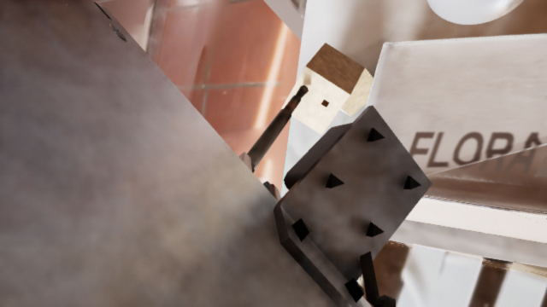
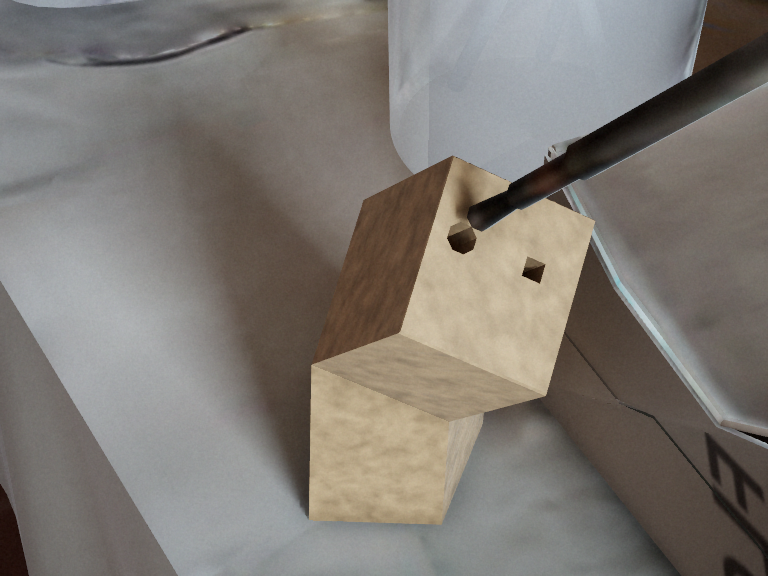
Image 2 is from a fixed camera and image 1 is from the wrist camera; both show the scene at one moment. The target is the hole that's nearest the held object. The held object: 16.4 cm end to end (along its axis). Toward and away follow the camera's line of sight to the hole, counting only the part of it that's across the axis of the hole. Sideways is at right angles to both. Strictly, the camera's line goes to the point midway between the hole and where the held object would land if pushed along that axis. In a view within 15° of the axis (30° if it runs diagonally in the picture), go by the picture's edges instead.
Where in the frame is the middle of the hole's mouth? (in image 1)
(303, 89)

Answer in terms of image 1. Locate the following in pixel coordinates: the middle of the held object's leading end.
(303, 89)

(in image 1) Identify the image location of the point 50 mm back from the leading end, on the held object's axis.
(284, 116)

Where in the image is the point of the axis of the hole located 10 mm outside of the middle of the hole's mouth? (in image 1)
(299, 95)

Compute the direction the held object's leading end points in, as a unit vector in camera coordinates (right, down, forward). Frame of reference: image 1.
[0.32, -0.49, 0.81]

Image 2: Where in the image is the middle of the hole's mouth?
(461, 238)

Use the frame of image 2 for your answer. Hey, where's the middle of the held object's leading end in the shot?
(477, 218)

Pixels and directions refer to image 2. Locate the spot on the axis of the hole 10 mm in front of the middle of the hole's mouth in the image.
(480, 230)

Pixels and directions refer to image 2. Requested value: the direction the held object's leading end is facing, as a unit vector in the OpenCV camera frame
[-0.45, 0.24, 0.86]

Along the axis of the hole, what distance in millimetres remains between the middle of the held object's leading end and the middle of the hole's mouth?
5.8 mm

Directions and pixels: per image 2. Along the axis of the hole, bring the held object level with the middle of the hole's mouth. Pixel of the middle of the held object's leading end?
(466, 223)

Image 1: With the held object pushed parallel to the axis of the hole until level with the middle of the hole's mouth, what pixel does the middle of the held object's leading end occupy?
(306, 86)

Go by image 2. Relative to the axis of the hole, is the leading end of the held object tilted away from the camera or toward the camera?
toward

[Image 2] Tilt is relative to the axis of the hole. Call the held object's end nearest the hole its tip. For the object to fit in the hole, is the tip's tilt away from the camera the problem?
No

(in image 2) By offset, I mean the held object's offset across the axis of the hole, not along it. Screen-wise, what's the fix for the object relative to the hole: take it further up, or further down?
Take it further down on the screen.

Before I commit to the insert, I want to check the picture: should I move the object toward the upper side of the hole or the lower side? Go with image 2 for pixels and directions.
Move it toward the lower side in the picture.

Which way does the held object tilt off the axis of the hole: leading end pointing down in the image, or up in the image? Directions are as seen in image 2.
down

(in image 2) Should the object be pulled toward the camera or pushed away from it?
pulled

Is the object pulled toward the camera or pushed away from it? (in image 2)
pushed
